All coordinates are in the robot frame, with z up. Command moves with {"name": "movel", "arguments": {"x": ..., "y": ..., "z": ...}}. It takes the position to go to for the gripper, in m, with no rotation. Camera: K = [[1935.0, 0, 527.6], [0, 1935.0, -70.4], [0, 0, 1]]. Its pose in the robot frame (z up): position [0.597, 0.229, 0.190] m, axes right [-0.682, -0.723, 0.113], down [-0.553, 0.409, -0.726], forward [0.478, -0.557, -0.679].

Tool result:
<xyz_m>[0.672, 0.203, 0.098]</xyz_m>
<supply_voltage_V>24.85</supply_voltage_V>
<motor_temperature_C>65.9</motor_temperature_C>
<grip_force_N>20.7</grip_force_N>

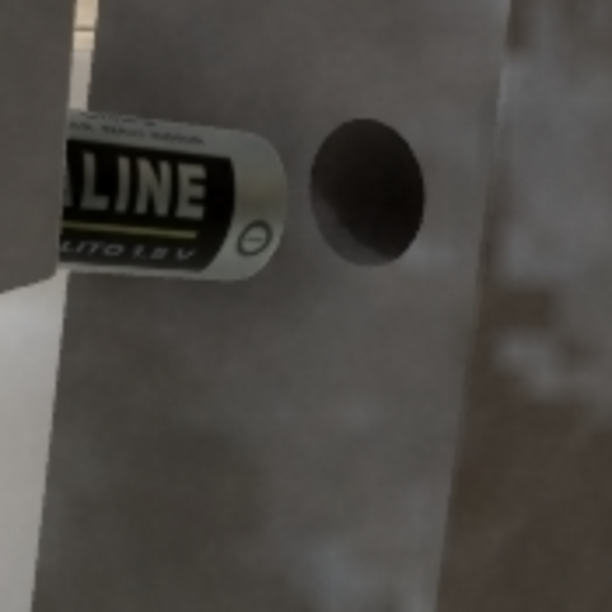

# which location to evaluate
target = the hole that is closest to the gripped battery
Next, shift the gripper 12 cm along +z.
{"name": "movel", "arguments": {"x": 0.672, "y": 0.203, "z": 0.218}}
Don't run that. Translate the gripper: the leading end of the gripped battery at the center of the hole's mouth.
{"name": "movel", "arguments": {"x": 0.671, "y": 0.192, "z": 0.092}}
